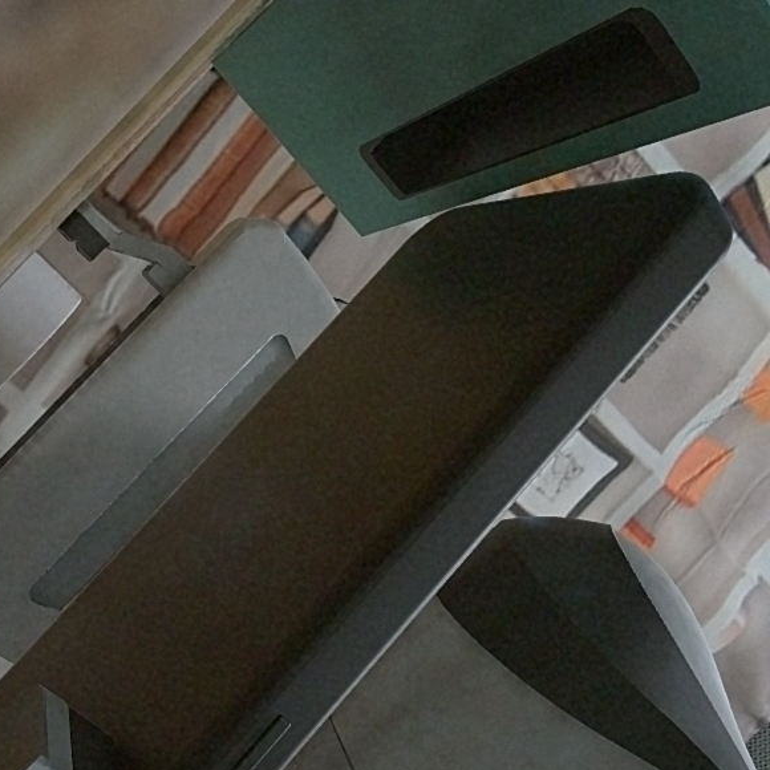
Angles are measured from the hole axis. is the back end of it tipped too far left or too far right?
left

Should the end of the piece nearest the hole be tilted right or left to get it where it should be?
left

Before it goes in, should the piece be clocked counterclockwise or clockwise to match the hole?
counterclockwise

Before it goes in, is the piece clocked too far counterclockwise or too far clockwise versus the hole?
clockwise

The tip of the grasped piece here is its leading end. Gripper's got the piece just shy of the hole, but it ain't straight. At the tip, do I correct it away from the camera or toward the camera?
Away

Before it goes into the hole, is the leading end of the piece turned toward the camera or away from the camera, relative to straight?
toward

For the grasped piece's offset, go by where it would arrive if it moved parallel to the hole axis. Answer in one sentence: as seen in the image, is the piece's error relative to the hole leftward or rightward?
Its error is rightward.

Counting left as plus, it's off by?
-22 mm

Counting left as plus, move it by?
22 mm
